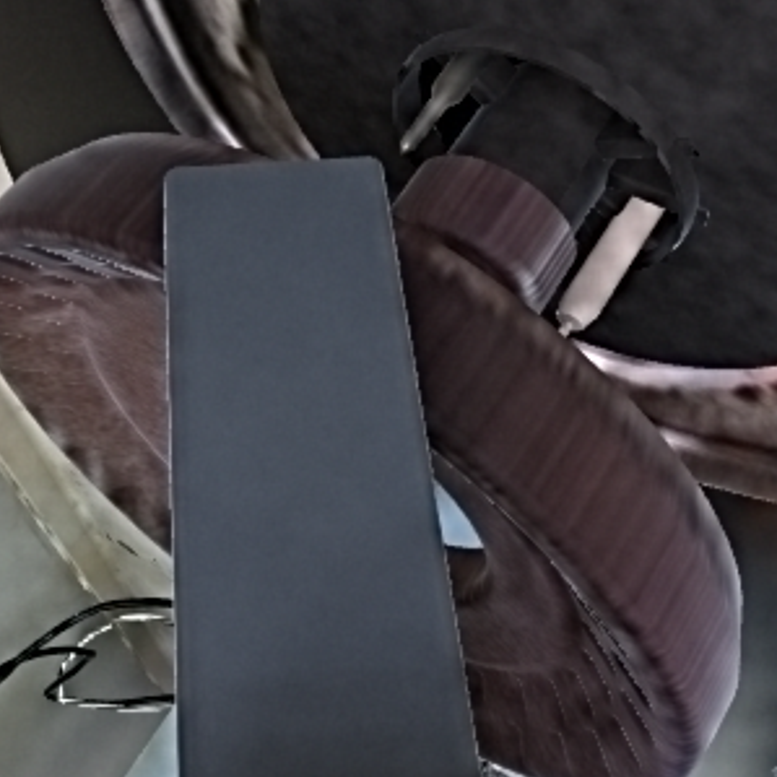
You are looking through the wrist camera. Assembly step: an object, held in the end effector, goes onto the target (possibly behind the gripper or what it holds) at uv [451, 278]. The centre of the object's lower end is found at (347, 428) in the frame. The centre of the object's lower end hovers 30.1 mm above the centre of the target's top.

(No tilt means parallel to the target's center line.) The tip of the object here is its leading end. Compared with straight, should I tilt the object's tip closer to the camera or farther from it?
Closer to the camera.
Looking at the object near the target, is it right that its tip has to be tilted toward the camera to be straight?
Yes
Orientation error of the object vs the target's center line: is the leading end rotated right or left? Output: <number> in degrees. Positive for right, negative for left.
+1
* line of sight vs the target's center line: 63°
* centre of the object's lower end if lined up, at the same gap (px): (348, 428)
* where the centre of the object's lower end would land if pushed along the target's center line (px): (451, 278)
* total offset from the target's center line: 0.2 mm
